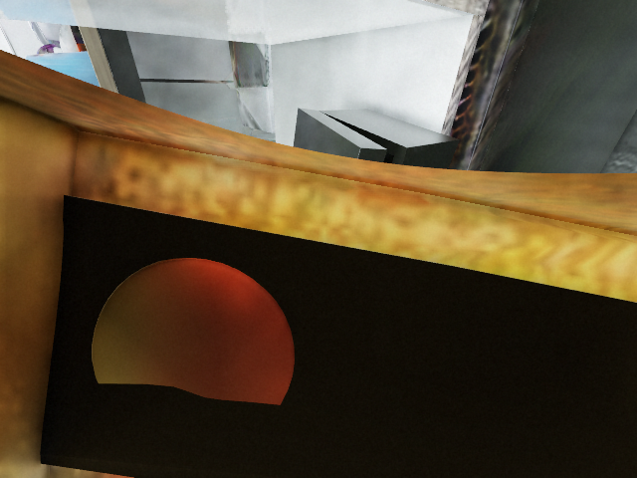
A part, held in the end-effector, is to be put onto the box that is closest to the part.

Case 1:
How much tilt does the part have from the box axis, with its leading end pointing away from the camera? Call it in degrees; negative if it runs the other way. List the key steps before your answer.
If it were straight, the part would be seen about 55° from end-on
It's seen about 60° from end-on
Its rear end leans 60 - 55 = 5° further from the camera, so its leading end points nearer to the camera
Answer: -5

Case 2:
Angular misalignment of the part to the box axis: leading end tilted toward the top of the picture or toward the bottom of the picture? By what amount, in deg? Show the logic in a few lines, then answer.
Leading end at (331, 189)
10 mm back along its center line: (320, 189)
If it were straight, that would be at (321, 191)
The difference has a component of 2.2 px toward the top of the picture
At about 1.26 px/mm, that's 2.2 / 1.26 = 1.7 mm
Its rear end leans asin(1.7 / 10) = 10° that way, so its leading end points toward the bottom of the picture
Answer: 10 deg down

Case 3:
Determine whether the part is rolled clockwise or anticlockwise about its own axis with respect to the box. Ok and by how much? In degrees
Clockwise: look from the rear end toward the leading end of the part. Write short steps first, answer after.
Across its leading end, its midline runs from (320, 238) to (346, 126)
Matched to the box, that would run from (320, 238) to (345, 126)
So it's rolled about 0°
Answer: 0 deg

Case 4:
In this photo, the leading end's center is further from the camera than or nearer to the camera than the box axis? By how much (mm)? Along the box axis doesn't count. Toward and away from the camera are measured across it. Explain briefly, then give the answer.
Leading end at (331, 189), box at (345, 187)
Gap along the axis ≈ 13.2 mm
Pushed straight on, it lands at (344, 186)
Its miss has a component of 0.7 px further from the camera
Scale that way ≈ 0.73 px/mm
Offset = 0.7 / 0.73 = 1.0 mm
Answer: 1.0 mm further

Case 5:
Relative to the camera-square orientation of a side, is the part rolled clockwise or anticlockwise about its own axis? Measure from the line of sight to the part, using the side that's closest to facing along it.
clockwise
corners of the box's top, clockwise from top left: (317, 109), (408, 147), (372, 266), (309, 210)
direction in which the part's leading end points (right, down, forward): [0.89, -0.11, 0.44]
